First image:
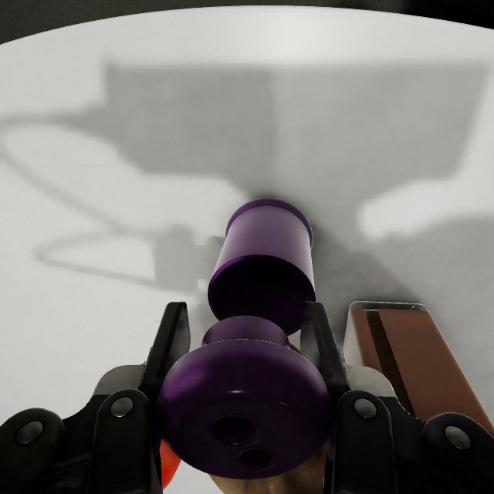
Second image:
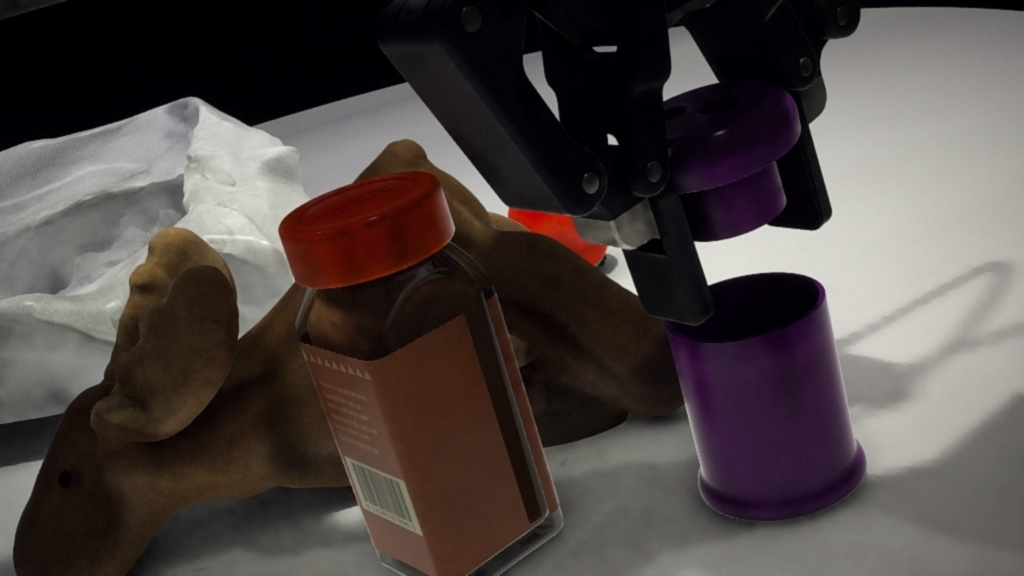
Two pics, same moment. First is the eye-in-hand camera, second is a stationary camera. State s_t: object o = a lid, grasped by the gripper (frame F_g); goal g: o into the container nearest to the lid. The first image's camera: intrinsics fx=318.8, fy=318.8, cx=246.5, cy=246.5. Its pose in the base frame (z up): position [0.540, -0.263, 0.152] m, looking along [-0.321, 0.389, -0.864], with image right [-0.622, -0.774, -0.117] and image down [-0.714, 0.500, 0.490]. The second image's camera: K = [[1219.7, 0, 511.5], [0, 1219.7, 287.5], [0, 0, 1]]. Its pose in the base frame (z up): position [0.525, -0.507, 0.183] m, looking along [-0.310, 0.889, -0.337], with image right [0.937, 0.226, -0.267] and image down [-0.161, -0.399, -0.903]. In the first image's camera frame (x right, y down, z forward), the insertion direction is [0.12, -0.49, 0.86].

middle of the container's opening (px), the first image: (260,300)
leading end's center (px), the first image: (245,349)
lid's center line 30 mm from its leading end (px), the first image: (243,443)
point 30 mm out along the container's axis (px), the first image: (252,361)
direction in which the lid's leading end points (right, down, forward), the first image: [0.02, -0.49, 0.87]
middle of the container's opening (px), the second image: (743,305)
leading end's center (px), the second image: (730,214)
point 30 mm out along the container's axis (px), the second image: (720,200)
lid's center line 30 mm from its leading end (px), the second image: (698,108)
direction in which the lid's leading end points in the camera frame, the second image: [0.34, 0.86, 0.39]
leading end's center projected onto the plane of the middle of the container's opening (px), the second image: (750,301)
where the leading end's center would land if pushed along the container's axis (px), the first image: (253,300)
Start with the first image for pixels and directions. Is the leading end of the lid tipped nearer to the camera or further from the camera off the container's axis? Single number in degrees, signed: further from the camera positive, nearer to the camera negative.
+1
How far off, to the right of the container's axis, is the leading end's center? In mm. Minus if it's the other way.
-2.8
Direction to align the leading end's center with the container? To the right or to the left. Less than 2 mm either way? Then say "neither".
right
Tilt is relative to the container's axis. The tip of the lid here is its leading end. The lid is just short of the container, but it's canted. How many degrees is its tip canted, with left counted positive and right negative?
+6°
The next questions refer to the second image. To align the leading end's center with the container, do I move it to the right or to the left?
left
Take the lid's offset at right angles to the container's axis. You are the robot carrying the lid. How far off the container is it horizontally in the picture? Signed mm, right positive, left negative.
+1.9 mm
